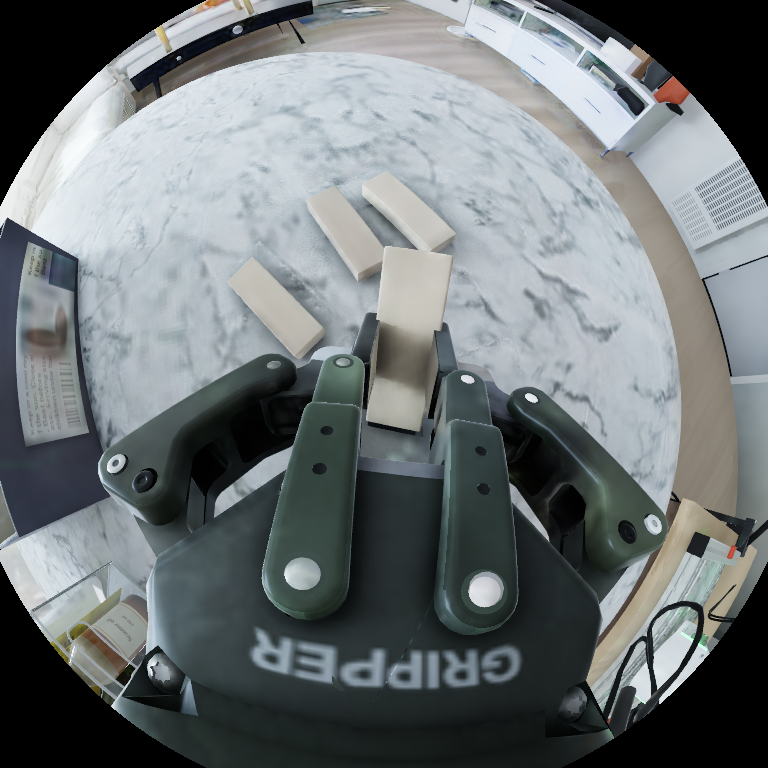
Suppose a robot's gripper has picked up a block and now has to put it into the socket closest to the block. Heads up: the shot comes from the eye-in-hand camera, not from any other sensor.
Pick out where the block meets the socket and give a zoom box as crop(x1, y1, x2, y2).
crop(280, 220, 560, 500)
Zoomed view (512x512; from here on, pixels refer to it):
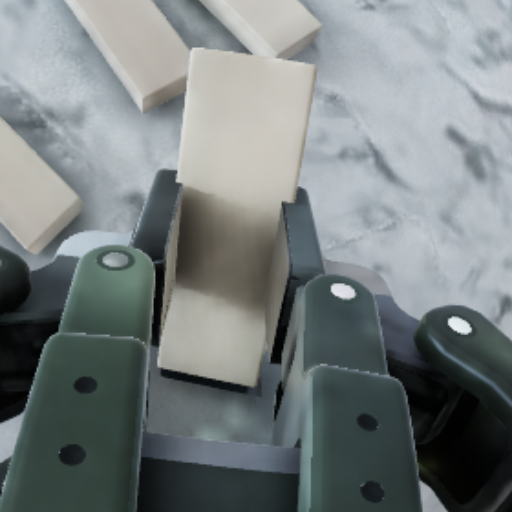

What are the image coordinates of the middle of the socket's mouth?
(212, 369)

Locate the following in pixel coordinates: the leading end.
(211, 363)

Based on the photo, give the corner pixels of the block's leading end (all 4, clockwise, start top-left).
(170, 339), (261, 358), (256, 389), (156, 368)

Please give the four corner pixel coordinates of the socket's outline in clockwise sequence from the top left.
(165, 342), (258, 362), (262, 397), (159, 376)

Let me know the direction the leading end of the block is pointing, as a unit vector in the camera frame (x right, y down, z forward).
[-0.11, 0.88, 0.45]

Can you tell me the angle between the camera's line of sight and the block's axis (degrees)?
56

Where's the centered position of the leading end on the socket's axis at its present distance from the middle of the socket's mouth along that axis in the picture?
(213, 363)

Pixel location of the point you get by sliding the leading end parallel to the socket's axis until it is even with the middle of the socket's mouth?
(209, 368)

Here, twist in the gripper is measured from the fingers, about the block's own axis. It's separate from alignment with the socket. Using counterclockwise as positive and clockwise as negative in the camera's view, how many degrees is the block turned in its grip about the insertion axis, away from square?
-8°

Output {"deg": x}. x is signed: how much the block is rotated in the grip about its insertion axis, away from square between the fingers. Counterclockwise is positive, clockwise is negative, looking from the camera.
{"deg": -8}

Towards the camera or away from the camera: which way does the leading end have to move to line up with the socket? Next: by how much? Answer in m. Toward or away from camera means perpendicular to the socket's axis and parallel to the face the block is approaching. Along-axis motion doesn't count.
0.000 m

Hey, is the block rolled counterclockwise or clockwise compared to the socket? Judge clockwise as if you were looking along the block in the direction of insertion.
clockwise

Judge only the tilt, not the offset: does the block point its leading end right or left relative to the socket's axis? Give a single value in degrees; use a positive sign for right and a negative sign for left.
+6

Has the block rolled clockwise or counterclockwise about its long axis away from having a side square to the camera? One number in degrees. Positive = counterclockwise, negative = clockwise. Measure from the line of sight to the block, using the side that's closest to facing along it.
-5
